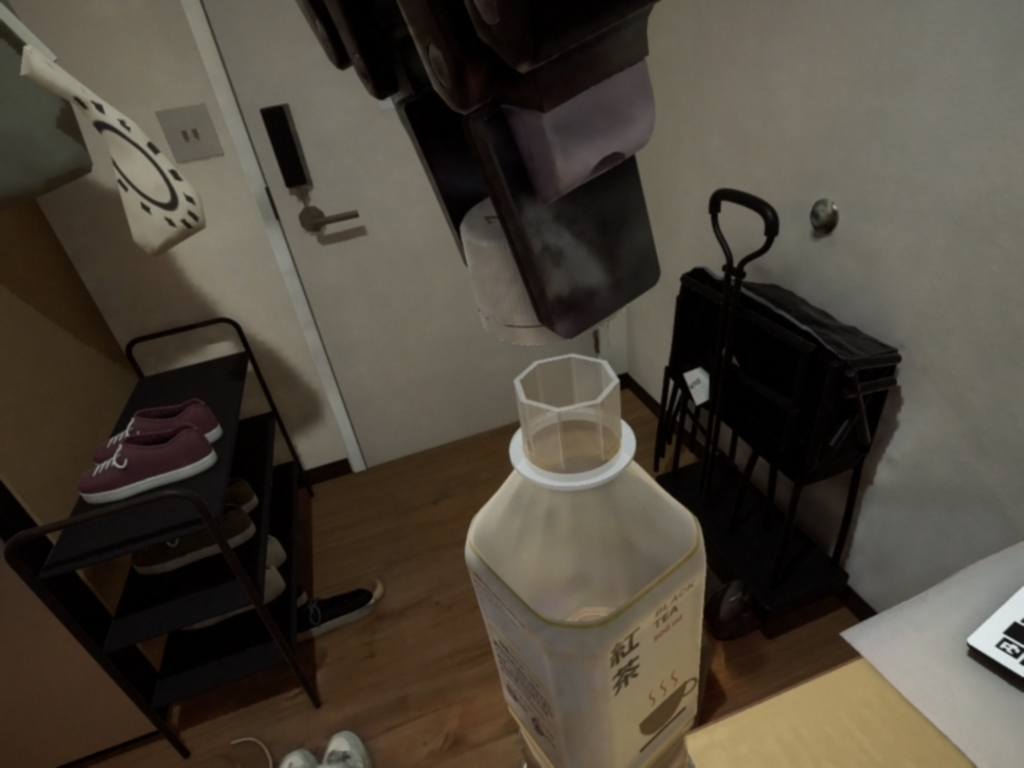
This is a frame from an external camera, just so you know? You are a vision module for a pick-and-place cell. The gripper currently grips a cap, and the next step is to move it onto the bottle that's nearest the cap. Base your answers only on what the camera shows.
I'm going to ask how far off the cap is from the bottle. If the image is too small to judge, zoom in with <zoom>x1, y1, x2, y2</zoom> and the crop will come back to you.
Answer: <zoom>450, 270, 730, 550</zoom>
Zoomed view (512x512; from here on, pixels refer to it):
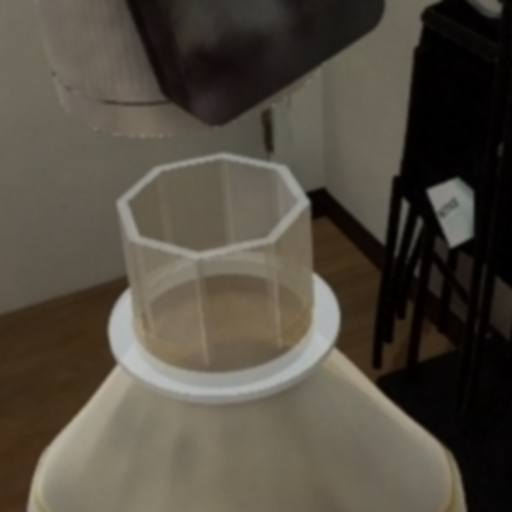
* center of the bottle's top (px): (210, 201)
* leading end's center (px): (192, 59)
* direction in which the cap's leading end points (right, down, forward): [0.23, 0.78, 0.57]
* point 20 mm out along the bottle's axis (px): (195, 64)
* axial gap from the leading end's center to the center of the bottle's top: 25 mm
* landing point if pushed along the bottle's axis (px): (211, 242)
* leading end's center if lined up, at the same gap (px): (192, 26)

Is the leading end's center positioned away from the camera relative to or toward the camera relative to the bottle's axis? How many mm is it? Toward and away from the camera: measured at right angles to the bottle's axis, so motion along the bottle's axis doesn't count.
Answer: 10 mm toward

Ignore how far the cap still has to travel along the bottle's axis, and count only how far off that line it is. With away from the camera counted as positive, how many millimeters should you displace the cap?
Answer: 10 mm

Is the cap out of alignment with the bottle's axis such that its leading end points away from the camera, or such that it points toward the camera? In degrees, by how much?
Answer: 4 deg away

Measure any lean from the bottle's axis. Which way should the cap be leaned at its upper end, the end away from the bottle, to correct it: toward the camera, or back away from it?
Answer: Back away from it

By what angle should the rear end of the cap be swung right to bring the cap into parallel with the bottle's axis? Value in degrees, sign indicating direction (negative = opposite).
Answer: +6

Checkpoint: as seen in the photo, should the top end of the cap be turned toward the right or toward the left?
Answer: right
